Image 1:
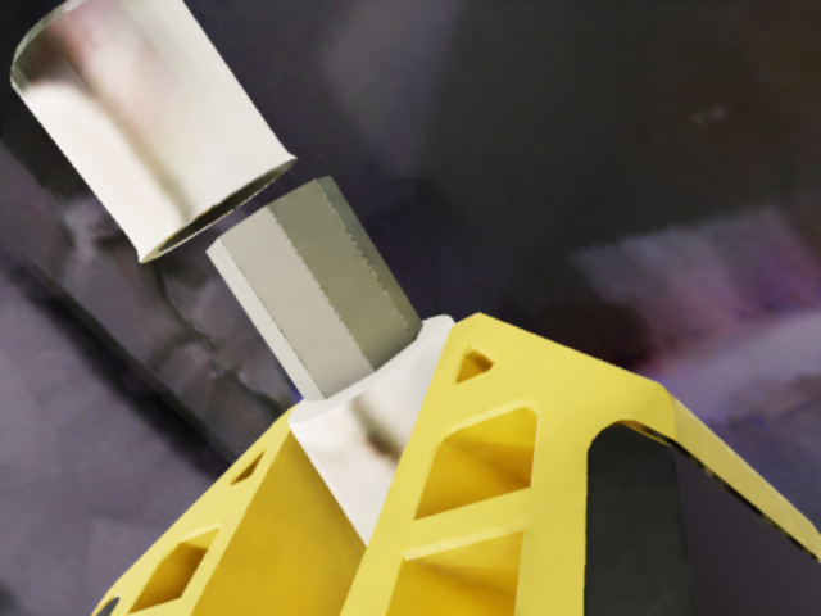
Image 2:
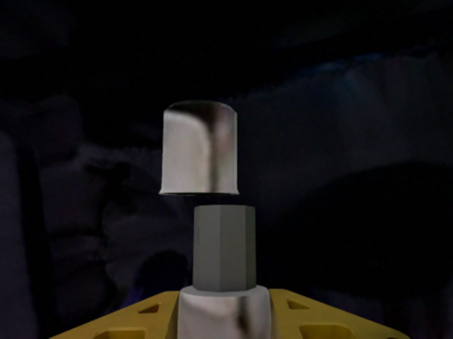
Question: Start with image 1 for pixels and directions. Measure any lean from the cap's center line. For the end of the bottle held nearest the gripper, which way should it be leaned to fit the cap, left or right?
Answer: right
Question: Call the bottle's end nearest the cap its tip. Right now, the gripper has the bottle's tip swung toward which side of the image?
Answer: Right
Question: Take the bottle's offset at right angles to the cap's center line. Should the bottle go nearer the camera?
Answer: No
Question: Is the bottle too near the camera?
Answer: Yes
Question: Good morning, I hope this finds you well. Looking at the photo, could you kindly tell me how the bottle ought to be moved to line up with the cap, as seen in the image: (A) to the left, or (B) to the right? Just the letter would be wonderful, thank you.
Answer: A
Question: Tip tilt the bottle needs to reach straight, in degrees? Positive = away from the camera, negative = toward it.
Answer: -4.3°
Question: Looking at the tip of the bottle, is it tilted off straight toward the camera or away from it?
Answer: Away
